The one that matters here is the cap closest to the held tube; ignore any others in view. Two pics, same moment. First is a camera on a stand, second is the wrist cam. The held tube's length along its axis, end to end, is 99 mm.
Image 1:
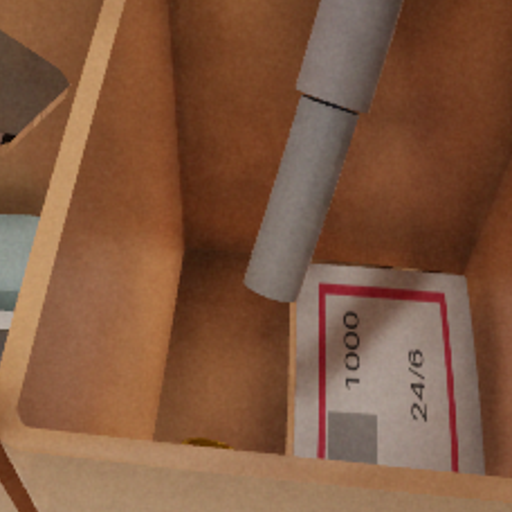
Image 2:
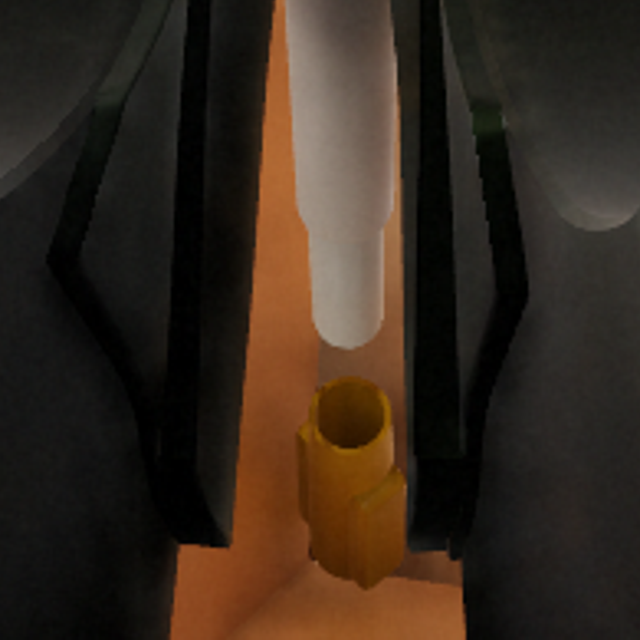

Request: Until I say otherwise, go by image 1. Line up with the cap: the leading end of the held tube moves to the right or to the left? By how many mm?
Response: Left, 0.9 mm
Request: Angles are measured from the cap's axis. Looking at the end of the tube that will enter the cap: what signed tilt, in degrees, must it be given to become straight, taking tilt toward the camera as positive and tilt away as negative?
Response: 9°
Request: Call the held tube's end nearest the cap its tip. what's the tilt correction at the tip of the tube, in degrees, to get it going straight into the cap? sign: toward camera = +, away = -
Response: +9°
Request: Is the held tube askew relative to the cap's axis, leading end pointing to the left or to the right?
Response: Left
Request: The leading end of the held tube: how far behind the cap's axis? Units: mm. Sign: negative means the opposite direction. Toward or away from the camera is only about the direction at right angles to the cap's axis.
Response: -3.2
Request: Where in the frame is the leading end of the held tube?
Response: [270, 289]
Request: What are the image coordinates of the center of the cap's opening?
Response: [214, 452]
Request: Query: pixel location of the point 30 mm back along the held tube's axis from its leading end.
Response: [341, 69]
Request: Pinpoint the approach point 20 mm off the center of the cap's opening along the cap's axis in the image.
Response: [254, 321]
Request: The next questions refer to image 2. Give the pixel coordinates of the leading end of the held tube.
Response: [348, 313]
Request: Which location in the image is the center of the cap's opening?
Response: [349, 414]
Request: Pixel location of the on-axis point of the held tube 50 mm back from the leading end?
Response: [342, 69]
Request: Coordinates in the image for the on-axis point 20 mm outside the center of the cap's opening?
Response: [349, 315]
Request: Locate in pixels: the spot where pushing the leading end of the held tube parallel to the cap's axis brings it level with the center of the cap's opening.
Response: [348, 441]
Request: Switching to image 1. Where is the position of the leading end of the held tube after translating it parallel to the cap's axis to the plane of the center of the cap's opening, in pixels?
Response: [217, 461]
